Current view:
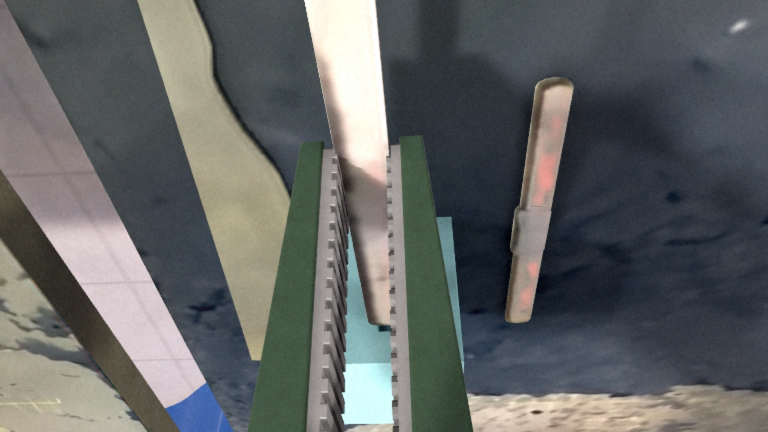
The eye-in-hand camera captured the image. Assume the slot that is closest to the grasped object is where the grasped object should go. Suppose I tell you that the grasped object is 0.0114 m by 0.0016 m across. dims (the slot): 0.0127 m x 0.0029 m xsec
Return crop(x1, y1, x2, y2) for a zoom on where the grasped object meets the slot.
crop(330, 230, 470, 370)
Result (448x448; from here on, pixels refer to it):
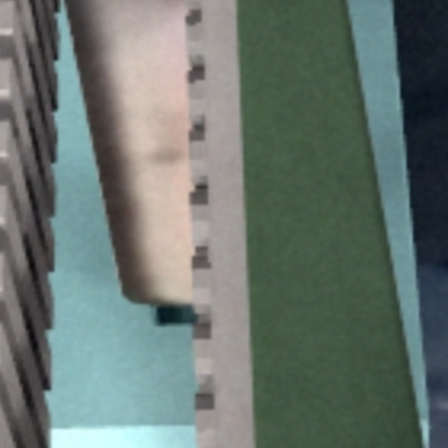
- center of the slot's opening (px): [214, 311]
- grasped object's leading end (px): [181, 299]
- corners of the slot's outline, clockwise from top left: [151, 301], [278, 297], [279, 322], [150, 325]
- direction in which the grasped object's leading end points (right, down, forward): [0.07, 0.59, 0.80]
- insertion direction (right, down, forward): [0.06, 0.69, 0.72]
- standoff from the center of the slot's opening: 2 mm
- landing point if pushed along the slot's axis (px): [182, 310]
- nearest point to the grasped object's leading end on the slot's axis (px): [214, 301]
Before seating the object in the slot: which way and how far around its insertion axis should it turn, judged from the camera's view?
clockwise 3°
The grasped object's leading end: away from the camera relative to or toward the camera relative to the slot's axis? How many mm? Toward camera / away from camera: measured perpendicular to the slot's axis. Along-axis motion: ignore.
away, 1 mm
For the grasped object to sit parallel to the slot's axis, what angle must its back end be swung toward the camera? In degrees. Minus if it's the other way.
-8
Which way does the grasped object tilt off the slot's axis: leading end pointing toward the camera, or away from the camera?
away
